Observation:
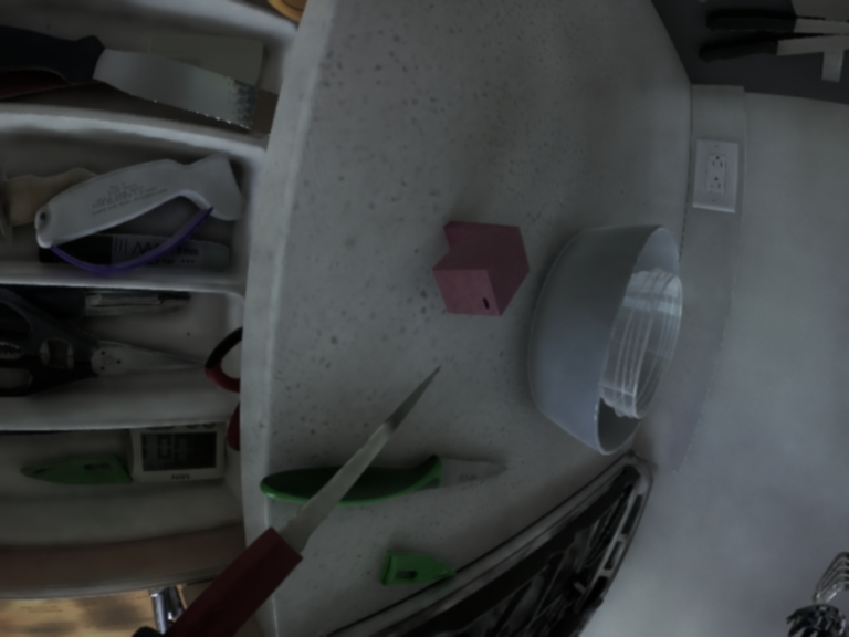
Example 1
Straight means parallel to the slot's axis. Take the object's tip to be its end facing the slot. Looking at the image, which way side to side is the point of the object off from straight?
Right
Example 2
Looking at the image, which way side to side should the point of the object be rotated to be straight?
Left
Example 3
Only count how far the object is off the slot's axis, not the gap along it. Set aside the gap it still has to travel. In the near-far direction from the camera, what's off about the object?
It's too far from the camera.
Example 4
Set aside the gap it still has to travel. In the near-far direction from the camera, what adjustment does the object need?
Move it nearer the camera.
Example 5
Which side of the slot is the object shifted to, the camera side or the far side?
The far side, 4.5 mm.
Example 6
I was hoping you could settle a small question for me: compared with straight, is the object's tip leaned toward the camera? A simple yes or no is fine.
Yes
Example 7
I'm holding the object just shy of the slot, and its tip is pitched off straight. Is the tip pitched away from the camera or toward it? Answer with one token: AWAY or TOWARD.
TOWARD
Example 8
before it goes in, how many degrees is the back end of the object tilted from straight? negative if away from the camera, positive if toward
-1.7°
